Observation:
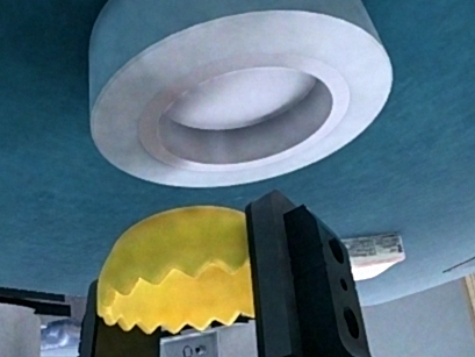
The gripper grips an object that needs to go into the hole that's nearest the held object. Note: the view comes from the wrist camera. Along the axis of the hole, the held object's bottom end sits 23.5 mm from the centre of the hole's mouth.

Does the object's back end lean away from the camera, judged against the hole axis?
No

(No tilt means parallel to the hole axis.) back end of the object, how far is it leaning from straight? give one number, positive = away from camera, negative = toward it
-7.9°

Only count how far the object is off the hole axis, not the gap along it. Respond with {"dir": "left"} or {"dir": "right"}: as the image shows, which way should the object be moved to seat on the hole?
{"dir": "right"}

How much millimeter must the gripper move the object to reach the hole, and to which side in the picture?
20.1 mm to the right

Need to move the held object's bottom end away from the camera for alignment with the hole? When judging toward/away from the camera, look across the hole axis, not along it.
No
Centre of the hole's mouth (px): (246, 123)
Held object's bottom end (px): (187, 231)
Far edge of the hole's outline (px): (248, 162)
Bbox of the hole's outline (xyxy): [157, 67, 332, 164]
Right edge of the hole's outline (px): (332, 108)
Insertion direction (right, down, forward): [-0.14, -0.89, 0.44]
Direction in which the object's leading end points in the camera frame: [-0.14, -0.81, 0.56]
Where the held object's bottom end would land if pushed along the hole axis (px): (175, 151)
